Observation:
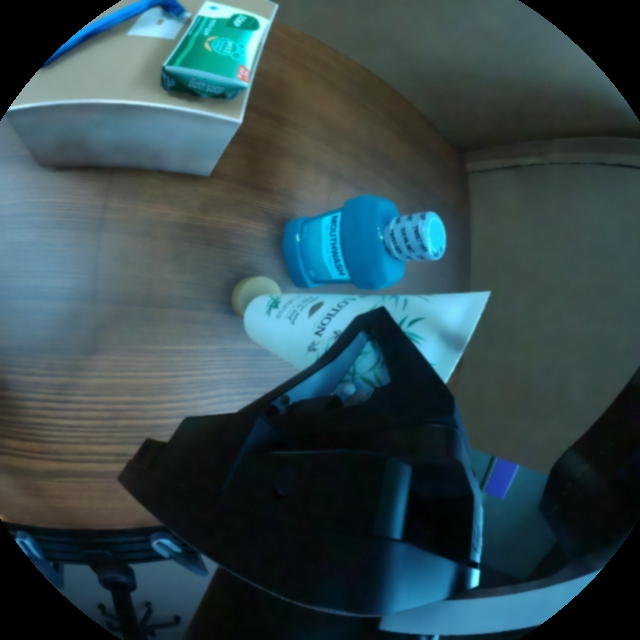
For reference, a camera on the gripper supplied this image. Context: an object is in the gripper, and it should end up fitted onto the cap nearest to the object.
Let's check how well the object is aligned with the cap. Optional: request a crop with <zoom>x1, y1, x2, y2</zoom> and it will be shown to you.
<zoom>160, 210, 430, 480</zoom>
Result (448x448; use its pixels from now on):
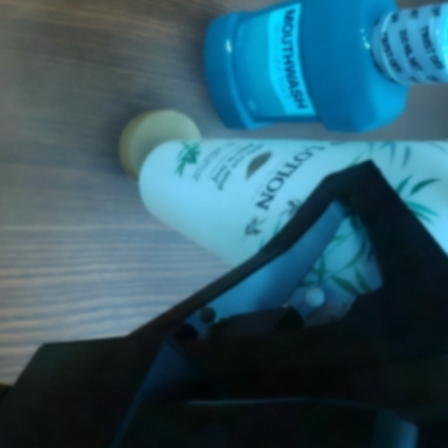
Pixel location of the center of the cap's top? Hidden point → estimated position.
(168, 150)
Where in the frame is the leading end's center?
(178, 181)
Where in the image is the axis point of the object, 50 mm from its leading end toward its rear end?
(217, 189)
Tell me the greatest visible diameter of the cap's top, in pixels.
81 px
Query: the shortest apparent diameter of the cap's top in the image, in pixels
74 px
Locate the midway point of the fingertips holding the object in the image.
(371, 212)
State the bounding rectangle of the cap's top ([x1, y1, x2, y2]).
[129, 109, 204, 190]
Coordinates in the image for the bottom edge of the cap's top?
(160, 190)
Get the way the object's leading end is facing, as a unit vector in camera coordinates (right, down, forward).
[-0.54, -0.08, 0.84]
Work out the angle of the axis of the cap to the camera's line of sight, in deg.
24°
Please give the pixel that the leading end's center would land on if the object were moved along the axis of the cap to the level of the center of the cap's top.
(173, 180)
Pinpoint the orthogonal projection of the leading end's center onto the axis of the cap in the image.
(173, 150)
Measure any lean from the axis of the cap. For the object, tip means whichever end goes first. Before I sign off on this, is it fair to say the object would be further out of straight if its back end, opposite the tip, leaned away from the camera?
No
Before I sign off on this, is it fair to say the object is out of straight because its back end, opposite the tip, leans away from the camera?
No
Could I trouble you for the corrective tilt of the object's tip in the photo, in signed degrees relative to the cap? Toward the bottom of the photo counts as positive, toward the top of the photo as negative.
-2°
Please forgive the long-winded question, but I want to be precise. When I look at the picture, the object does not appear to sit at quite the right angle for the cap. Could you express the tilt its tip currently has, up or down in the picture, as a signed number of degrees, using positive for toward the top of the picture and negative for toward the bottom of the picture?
-2°
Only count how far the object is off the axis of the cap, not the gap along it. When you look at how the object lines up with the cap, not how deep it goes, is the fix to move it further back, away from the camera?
No
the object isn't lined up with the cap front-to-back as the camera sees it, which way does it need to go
forward, toward the camera
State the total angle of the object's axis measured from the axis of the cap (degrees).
4°
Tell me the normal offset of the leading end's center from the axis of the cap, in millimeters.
18 mm
